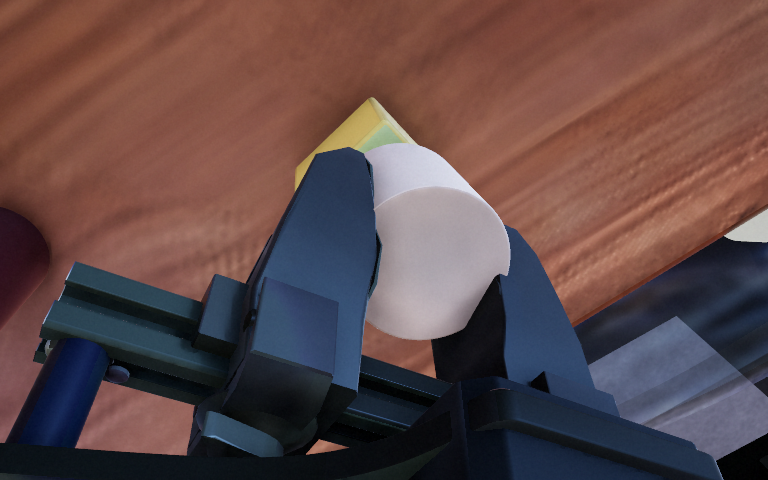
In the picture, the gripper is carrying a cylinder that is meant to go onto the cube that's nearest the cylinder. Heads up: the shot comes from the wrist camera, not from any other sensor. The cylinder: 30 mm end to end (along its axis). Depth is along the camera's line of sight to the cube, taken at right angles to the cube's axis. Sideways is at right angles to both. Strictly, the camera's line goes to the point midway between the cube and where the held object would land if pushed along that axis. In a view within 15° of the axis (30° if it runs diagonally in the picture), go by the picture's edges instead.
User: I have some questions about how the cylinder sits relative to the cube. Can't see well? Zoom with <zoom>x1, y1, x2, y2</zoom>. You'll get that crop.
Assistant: <zoom>200, 0, 590, 390</zoom>
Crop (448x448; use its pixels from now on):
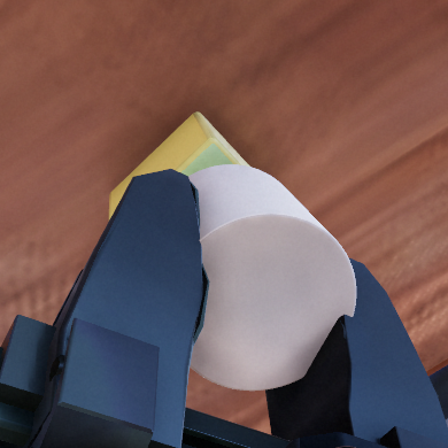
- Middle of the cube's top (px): [209, 238]
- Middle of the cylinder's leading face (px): [226, 240]
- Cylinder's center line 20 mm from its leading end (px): [249, 281]
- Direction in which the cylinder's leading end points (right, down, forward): [-0.16, -0.37, 0.91]
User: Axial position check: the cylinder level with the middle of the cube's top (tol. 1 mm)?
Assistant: No
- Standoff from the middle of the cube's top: 10.7 mm
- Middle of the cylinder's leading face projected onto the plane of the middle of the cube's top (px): [219, 222]
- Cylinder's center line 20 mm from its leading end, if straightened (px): [244, 281]
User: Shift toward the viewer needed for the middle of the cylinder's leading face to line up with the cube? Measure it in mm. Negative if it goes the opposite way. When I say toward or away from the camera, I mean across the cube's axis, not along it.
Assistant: -2.4
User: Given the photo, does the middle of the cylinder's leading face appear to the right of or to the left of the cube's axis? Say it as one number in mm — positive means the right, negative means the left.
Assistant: 2.9
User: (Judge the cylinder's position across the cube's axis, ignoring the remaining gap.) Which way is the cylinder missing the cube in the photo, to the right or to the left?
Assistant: It's missing it to the right.
